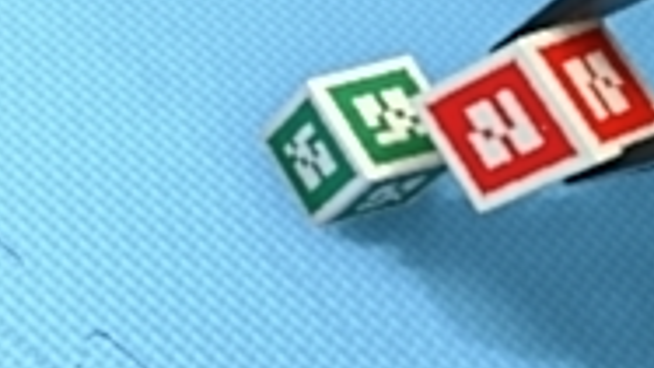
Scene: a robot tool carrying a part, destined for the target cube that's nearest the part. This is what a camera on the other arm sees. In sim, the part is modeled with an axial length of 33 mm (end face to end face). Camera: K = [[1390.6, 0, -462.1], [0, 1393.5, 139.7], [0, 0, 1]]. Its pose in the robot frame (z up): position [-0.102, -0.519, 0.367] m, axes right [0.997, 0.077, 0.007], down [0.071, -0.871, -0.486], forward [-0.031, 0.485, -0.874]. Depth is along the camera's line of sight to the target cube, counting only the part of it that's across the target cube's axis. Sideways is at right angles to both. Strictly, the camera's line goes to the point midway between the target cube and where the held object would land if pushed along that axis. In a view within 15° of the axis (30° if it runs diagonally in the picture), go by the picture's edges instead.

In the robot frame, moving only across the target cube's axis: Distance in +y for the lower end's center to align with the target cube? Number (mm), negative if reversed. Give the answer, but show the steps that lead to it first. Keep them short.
Move down in the image ≈ -19.7 mm, along [0.66, -0.75, 0.00]
Move away from the camera ≈ 5.7 mm, along [0.75, 0.66, 0.00]
y: -19.7 × -0.75 + 5.7 × 0.66 = 18.5 mm
So: 18.5
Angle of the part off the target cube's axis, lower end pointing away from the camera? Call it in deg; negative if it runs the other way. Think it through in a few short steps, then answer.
Lower end at (482, 141)
30 mm back along its center line: (589, 89)
If it were straight, that would be at (556, 80)
The difference has a component of 17.1 px away from the camera
At about 3.19 px/mm, that's 17.1 / 3.19 = 5.4 mm
Its tail end leans asin(5.4 / 30) = 10° that way, so its lower end points toward the camera
So: -10
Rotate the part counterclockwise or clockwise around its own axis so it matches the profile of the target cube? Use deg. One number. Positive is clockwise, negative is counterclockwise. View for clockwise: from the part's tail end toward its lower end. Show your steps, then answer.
Across its lower end, its midline runs from (446, 86) to (518, 197)
Matched to the target cube, that would run from (452, 85) to (513, 198)
So it's rolled about 8° counterclockwise
So: 8
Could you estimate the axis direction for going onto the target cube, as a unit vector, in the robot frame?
[0.00, 0.00, -1.00]
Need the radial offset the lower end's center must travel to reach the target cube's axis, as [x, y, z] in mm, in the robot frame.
[-8.8, 18.5, 0.0]
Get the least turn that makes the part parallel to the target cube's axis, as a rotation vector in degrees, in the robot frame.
[-2, -16, 0]
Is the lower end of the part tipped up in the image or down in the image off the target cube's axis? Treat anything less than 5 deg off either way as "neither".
Up
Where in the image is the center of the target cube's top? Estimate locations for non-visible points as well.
(390, 115)
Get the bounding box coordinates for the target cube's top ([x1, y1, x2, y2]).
[307, 54, 476, 180]
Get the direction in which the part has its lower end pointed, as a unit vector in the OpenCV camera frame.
[-0.28, 0.41, 0.87]
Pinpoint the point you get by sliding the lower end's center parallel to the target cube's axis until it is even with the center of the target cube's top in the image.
(438, 176)
